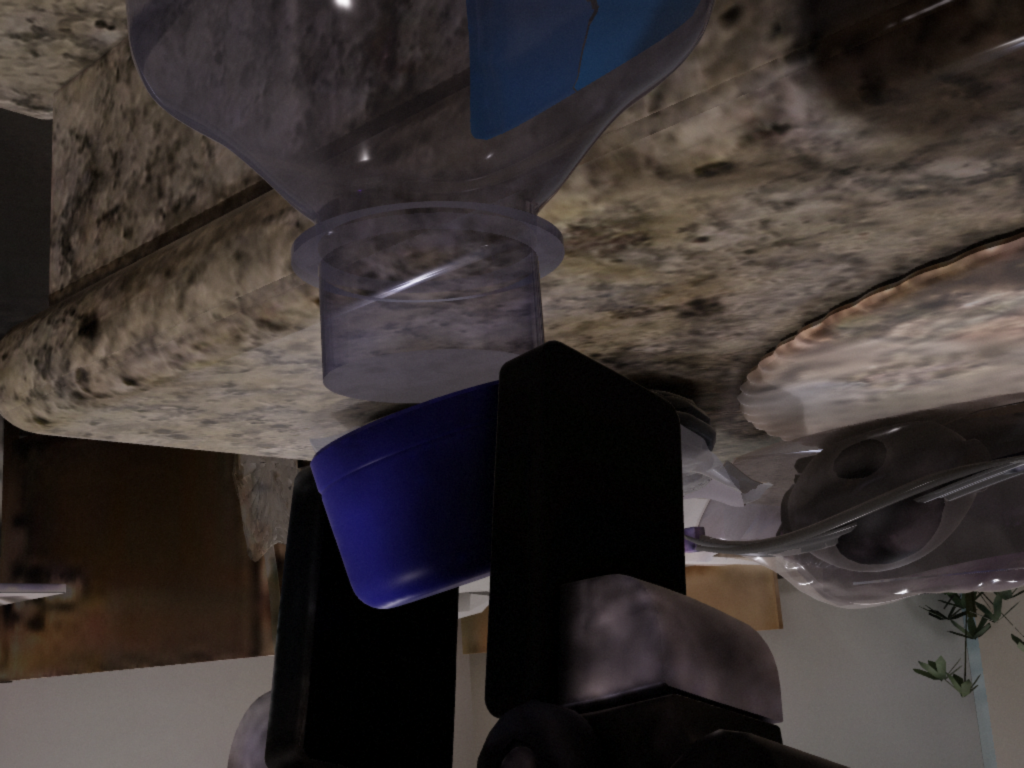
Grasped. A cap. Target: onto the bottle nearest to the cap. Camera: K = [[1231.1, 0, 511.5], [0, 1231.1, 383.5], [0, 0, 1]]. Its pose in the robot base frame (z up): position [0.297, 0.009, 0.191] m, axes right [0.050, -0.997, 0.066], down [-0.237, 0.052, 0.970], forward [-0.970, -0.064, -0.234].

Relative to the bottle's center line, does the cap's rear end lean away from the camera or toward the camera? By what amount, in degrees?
3° away

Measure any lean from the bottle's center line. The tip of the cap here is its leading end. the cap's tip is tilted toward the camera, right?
yes

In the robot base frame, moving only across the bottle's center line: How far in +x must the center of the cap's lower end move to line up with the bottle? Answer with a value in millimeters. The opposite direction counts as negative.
-0.5

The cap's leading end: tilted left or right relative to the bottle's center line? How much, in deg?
15° left

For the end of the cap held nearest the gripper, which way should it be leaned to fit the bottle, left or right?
left

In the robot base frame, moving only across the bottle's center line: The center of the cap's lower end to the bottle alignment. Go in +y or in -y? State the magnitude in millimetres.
0.2 mm +y

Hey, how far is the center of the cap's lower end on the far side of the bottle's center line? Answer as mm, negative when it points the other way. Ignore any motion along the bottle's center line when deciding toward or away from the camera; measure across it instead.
-0.5

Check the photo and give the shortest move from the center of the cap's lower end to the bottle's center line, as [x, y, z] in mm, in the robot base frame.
[-0.5, 0.2, 0.0]

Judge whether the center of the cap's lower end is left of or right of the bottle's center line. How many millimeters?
0.2 mm right

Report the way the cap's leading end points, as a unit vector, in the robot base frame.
[0.05, 0.27, -0.96]

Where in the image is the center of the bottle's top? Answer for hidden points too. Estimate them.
[435, 378]

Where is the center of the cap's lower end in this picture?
[439, 419]

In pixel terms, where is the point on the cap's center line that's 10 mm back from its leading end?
[467, 501]

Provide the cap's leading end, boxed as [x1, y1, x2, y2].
[308, 369, 566, 464]

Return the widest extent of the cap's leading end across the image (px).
273

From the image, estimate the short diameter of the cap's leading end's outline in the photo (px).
41

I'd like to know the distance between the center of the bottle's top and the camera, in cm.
14.3 cm

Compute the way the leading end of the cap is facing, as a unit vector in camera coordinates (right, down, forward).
[-0.33, -0.93, 0.16]

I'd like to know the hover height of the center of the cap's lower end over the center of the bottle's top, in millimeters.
4.9

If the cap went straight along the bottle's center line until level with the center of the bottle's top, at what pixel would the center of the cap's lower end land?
[437, 377]

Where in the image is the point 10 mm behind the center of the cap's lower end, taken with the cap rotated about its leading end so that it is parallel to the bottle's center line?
[444, 505]
